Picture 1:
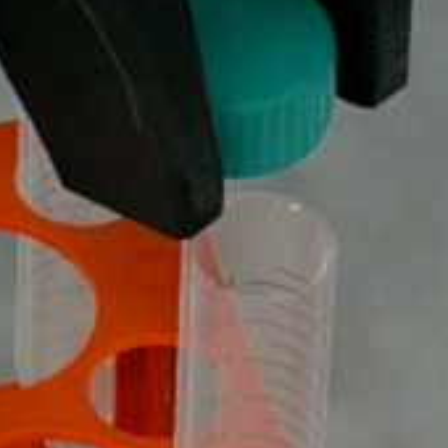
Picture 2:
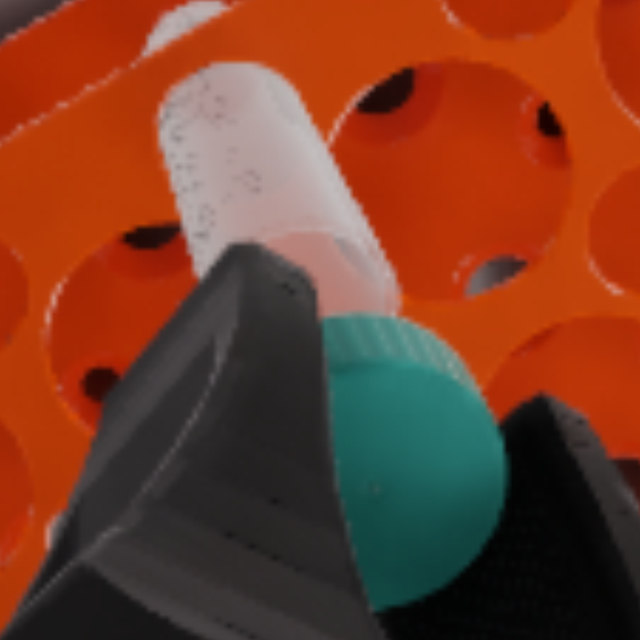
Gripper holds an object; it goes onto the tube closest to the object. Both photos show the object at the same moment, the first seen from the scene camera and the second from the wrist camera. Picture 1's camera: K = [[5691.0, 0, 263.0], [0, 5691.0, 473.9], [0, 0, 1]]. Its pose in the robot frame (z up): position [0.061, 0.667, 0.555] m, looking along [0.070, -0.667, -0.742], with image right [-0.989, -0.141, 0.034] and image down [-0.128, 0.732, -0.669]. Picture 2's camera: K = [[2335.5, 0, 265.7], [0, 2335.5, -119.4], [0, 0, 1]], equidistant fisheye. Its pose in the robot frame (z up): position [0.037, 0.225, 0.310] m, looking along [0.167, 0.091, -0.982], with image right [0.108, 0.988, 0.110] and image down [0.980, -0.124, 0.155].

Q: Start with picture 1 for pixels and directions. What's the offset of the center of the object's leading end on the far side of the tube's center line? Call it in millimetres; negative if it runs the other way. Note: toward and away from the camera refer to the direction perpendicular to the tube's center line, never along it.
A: -0.2
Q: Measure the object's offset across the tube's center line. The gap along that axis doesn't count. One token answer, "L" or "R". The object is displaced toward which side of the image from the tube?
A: L
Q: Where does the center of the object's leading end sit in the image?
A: (231, 106)
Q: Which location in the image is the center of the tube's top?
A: (259, 247)
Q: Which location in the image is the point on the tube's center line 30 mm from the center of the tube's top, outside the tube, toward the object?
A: (269, 44)
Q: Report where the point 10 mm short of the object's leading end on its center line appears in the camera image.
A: (233, 38)
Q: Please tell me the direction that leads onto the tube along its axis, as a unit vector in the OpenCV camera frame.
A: [-0.03, 0.67, 0.74]
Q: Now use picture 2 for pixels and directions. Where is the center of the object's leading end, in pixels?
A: (351, 437)
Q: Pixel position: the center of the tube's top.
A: (305, 309)
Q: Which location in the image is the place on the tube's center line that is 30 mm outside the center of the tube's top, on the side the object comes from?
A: (355, 440)
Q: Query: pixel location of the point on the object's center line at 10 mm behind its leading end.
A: (373, 487)
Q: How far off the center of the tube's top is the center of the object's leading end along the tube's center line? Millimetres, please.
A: 21.0 mm
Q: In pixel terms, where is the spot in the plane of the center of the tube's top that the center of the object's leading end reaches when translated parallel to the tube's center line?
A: (316, 346)
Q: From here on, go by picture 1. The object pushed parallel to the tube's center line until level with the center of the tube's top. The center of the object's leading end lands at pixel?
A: (225, 247)
